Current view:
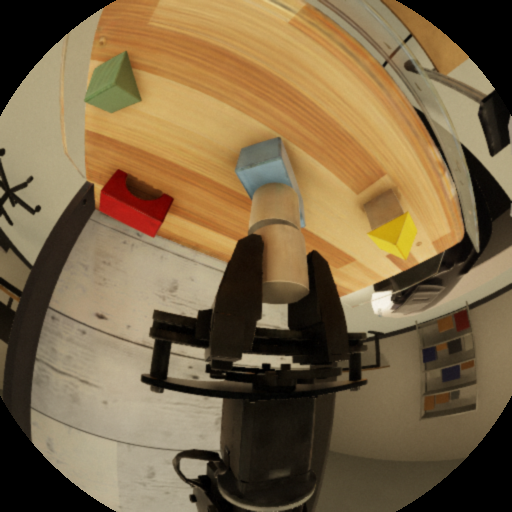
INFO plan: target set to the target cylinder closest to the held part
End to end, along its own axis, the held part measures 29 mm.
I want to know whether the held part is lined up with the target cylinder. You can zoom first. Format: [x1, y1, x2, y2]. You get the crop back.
[200, 180, 320, 300]
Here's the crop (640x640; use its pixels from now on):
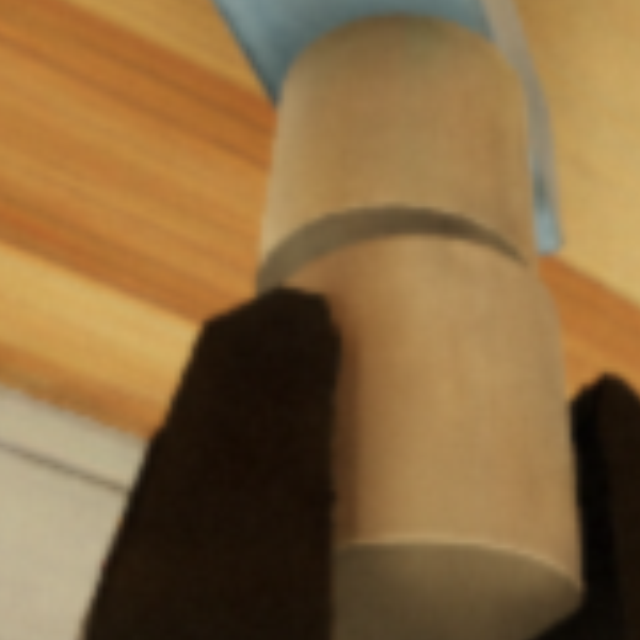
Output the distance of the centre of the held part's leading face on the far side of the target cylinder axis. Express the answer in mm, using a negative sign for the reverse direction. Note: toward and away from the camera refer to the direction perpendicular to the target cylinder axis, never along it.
-0.3
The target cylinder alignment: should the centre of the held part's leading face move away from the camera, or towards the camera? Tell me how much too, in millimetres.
away, 0.3 mm
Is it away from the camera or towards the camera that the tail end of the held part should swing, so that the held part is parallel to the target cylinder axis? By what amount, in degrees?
towards, 0.4 degrees
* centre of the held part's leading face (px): (414, 328)
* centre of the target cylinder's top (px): (396, 303)
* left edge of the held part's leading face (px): (269, 327)
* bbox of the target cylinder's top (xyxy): [253, 205, 538, 382]
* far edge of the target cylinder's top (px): (394, 383)
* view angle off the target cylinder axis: 52.2 degrees
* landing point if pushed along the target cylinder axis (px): (414, 302)
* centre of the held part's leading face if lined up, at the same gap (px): (395, 329)
